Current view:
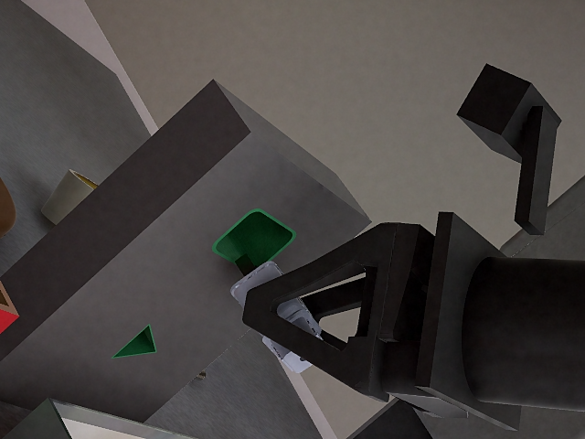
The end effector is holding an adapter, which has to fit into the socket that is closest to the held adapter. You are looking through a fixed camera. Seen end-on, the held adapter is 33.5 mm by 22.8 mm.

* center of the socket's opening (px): [254, 241]
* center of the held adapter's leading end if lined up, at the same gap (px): [259, 248]
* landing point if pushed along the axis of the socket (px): [241, 256]

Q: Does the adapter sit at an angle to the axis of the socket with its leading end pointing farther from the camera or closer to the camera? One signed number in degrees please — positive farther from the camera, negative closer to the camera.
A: -1

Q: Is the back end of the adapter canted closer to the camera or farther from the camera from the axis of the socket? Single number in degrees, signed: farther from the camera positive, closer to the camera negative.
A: 1
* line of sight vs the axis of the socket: 56°
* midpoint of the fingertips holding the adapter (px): [265, 312]
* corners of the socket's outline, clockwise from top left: [211, 247], [255, 208], [296, 235], [254, 272]

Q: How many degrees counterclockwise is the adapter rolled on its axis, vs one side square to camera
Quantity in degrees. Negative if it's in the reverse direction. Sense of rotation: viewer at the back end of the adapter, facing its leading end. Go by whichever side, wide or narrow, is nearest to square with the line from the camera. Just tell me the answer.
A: 4

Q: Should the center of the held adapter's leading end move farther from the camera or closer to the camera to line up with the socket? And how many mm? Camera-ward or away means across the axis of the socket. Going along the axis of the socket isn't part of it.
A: 4 mm closer
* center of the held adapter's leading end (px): [245, 263]

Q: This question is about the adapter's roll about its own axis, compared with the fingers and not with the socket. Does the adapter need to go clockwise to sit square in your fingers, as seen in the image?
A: No

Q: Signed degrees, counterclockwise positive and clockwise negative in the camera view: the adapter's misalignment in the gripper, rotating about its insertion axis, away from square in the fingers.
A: -12°
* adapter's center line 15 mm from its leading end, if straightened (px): [261, 287]

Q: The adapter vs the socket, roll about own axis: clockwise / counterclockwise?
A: clockwise
